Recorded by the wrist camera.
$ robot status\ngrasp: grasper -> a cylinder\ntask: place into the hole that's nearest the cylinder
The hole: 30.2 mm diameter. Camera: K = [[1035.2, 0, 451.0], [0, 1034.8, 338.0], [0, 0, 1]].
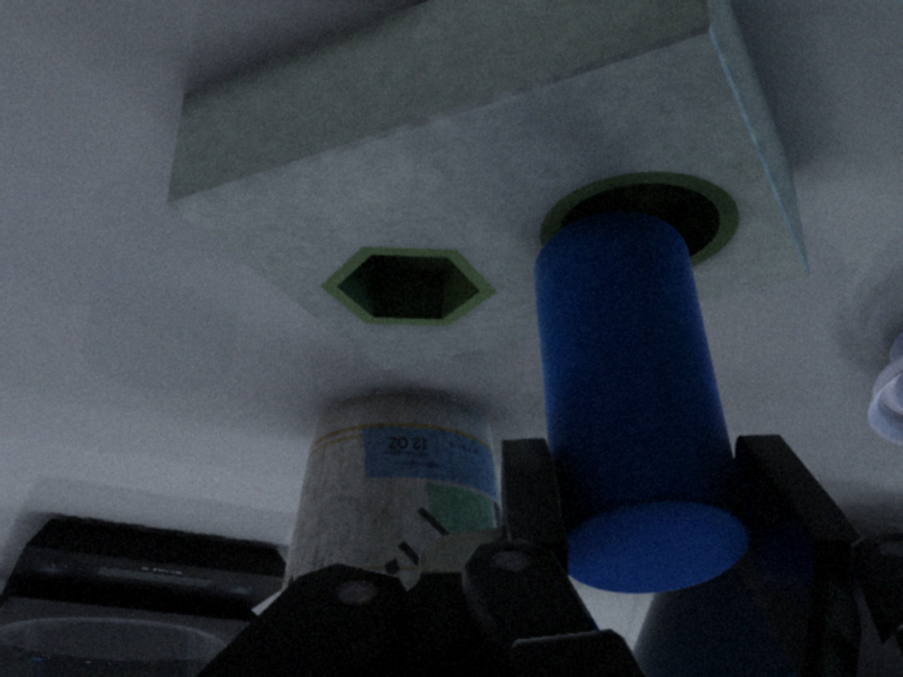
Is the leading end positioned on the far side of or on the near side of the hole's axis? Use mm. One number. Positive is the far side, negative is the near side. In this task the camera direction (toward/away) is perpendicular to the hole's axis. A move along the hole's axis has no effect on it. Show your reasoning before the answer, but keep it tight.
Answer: Leading end at x=610, y=267, hole at x=638, y=230
Gap along the axis ≈ 5.3 mm
Pushed straight in, it lands at x=608, y=243
Its miss has a component of 10.2 px to the far side
Scale that way ≈ 2.81 px/mm
Offset = 10.2 / 2.81 = 3.6 mm
Answer: 3.6

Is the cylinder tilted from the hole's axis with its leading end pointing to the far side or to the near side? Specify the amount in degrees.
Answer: far side, 13°

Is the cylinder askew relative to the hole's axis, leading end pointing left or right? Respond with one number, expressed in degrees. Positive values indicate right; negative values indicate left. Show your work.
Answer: Leading end at x=610, y=267
50 mm back along its center line: x=646, y=491
If it were straight, that would be at x=629, y=521
The difference has a component of 19.6 px right
At about 6.19 px/mm, that's 19.6 / 6.19 = 3.2 mm
Its tail end leans asin(3.2 / 50) = 4° that way, so its leading end points left
Answer: -4

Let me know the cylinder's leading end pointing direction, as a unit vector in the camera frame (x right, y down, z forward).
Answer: [-0.01, -0.76, 0.65]

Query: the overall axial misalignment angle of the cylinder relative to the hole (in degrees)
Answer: 13°
